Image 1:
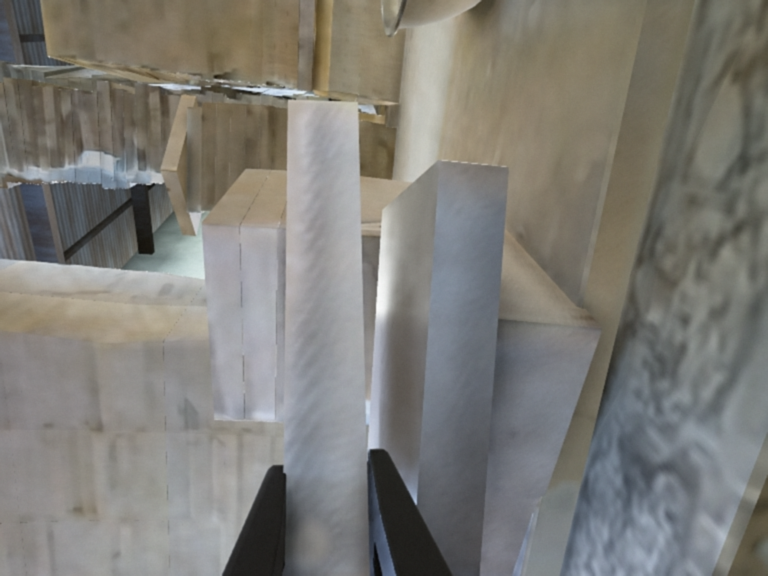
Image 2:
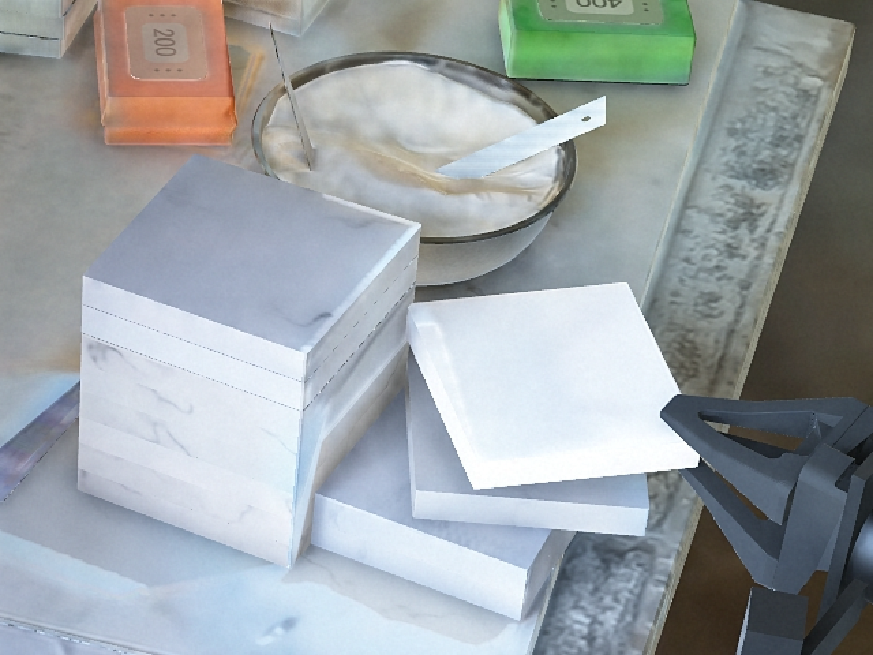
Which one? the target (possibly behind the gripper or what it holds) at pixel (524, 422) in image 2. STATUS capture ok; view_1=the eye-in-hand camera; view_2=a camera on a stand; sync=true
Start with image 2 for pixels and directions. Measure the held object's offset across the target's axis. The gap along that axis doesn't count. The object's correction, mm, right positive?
-8.4 mm
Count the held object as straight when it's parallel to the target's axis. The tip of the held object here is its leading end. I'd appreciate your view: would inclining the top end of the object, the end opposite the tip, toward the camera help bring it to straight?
No
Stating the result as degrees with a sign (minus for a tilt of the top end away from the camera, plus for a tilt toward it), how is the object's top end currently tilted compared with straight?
+4°
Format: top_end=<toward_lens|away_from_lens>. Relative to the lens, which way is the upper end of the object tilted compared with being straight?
top_end=toward_lens
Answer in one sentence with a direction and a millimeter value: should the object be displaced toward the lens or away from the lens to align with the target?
It should be displaced 2.1 mm toward the lens.
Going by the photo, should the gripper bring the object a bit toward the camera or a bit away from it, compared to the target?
A bit toward the camera, 2.1 mm.
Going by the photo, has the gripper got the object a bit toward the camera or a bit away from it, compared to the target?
A bit away from the camera, 2.1 mm.
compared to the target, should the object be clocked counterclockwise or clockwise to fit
clockwise
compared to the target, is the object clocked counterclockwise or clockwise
counterclockwise
